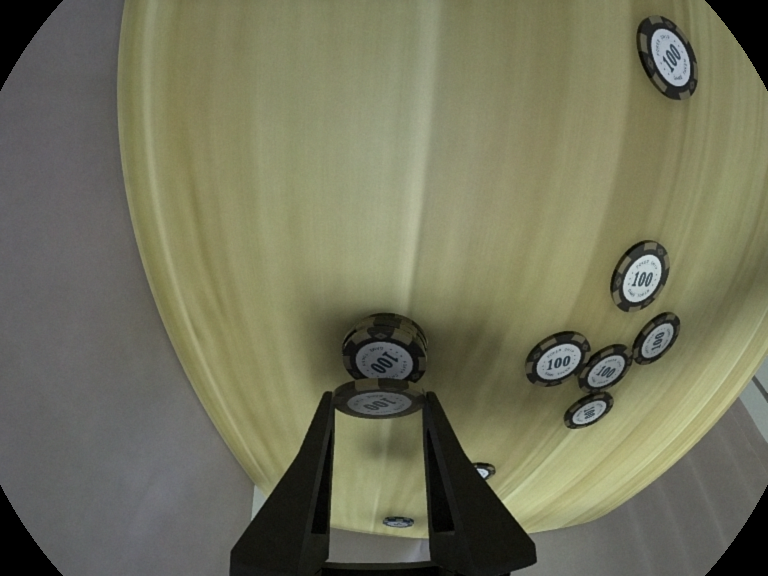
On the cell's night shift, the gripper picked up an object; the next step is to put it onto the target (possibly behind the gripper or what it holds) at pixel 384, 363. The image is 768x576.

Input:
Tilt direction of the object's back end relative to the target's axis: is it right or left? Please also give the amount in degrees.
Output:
9° right
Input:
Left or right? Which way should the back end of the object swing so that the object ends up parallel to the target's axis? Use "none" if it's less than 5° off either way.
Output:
Left
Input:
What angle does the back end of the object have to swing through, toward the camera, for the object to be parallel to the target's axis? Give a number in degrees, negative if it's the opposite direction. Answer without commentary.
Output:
+15
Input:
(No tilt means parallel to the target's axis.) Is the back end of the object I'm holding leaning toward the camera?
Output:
No.
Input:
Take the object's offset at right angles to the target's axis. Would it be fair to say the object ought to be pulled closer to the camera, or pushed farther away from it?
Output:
pulled
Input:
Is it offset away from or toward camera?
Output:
Away
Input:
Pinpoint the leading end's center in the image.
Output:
(379, 397)
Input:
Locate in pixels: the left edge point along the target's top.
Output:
(341, 356)
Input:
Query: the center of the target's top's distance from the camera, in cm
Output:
14.1 cm
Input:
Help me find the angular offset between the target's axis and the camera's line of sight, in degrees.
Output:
46
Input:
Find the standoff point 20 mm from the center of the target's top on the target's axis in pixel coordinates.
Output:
(378, 396)
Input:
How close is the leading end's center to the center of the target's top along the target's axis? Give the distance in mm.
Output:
19 mm
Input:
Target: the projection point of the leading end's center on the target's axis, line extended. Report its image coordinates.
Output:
(378, 395)
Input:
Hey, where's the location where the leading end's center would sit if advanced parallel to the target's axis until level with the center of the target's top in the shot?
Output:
(384, 366)
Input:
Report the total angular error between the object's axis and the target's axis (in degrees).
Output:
18
